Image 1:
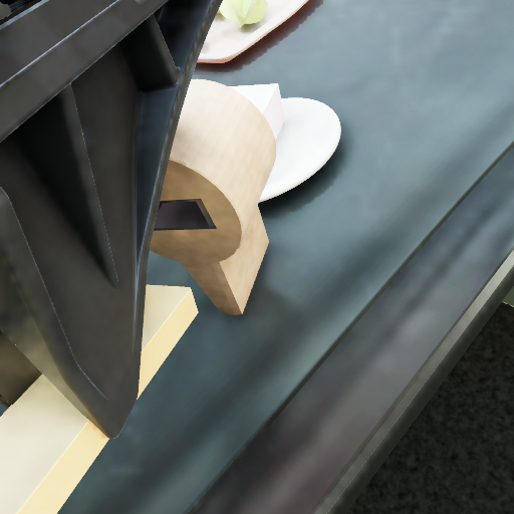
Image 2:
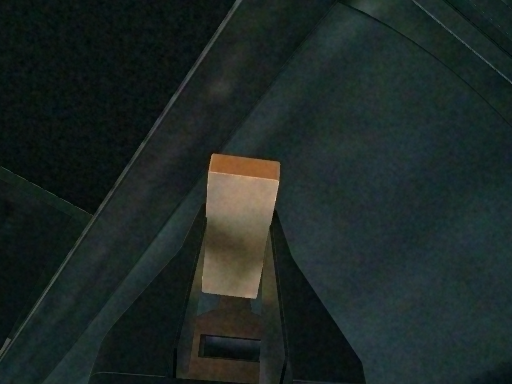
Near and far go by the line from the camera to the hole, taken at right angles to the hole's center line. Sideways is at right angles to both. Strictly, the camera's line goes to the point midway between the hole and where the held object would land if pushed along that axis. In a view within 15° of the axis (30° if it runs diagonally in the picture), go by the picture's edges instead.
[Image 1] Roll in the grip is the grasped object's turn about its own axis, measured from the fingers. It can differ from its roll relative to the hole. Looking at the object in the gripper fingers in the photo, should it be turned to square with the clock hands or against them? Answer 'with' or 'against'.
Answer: against
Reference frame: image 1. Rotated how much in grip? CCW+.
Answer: -2°
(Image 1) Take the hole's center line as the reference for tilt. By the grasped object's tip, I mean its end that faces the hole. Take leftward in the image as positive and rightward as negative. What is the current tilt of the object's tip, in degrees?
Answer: -10°
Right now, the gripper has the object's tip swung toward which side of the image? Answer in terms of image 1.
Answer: Right
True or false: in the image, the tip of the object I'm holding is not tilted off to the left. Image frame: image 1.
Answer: True
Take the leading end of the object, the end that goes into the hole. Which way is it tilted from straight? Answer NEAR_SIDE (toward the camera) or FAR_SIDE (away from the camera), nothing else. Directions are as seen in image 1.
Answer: FAR_SIDE
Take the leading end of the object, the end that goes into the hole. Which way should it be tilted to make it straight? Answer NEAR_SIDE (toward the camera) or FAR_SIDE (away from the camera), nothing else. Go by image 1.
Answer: NEAR_SIDE
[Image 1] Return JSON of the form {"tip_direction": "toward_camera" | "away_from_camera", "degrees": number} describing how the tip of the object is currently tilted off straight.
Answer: {"tip_direction": "away_from_camera", "degrees": 13}
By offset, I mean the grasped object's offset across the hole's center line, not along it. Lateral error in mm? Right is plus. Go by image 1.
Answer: 11 mm
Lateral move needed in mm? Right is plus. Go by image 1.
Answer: -11 mm
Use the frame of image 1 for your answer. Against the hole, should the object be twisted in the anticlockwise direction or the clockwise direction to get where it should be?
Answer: anticlockwise
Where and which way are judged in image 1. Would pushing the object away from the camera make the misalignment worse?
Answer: Yes
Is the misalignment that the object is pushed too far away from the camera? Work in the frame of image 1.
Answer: Yes
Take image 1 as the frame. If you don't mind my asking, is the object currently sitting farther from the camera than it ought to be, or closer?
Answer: farther
